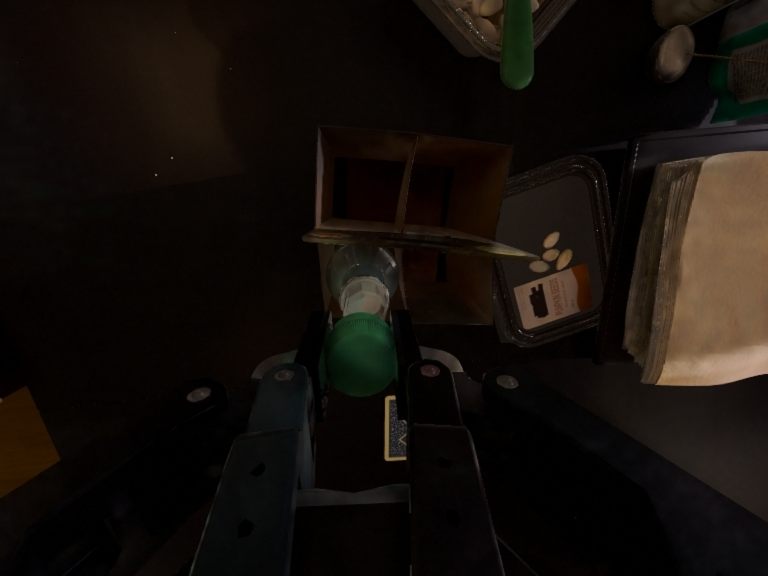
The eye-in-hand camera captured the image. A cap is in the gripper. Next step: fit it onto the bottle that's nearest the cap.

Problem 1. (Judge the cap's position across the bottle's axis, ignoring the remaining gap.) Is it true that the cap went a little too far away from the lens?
Yes

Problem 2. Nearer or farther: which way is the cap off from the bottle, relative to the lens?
Farther

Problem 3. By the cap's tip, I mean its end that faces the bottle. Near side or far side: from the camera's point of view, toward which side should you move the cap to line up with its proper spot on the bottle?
Near side

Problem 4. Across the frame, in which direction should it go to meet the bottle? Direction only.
right

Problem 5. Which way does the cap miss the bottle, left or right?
left
